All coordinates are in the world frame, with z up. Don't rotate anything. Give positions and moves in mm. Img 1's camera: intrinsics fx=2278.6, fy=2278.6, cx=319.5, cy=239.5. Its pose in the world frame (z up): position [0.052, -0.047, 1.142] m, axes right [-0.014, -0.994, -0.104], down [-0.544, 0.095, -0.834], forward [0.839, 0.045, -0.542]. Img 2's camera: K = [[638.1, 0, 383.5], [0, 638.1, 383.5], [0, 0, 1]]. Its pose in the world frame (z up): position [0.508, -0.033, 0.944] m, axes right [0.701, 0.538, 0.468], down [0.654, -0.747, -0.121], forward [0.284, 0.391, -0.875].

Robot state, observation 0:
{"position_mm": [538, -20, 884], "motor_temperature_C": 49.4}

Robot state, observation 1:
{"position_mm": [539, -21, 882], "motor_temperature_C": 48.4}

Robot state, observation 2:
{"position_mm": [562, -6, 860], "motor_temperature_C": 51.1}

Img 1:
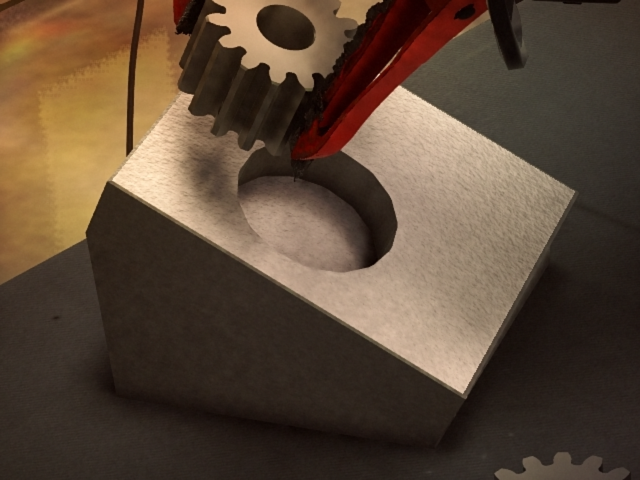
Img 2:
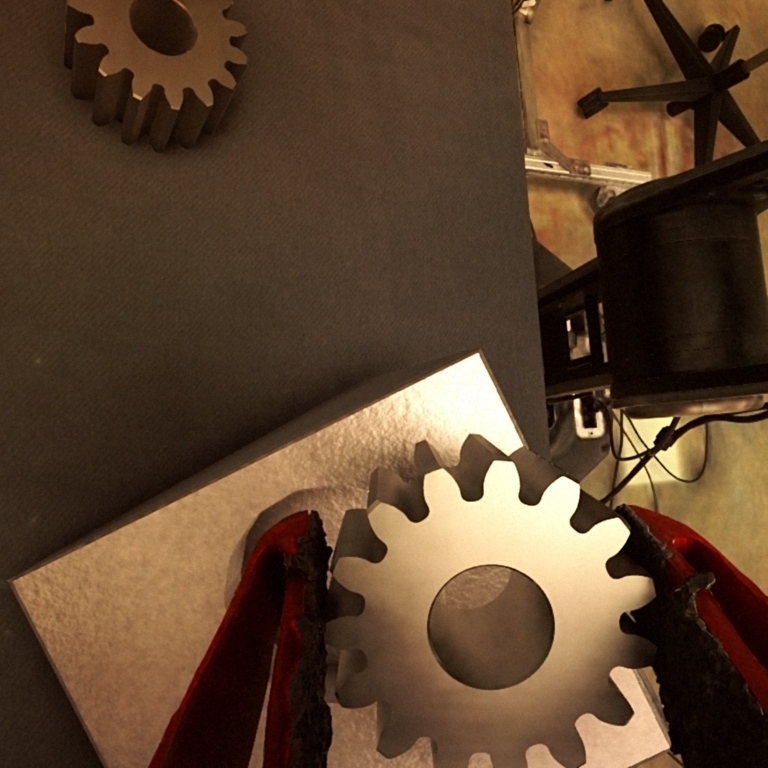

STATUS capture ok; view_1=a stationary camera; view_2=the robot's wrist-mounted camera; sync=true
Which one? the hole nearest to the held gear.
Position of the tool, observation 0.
[538, -20, 884]

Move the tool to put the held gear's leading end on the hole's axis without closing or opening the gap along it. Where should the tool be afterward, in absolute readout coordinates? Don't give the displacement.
[556, -29, 847]

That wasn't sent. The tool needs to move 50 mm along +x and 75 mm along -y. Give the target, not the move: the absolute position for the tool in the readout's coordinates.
[612, -81, 860]
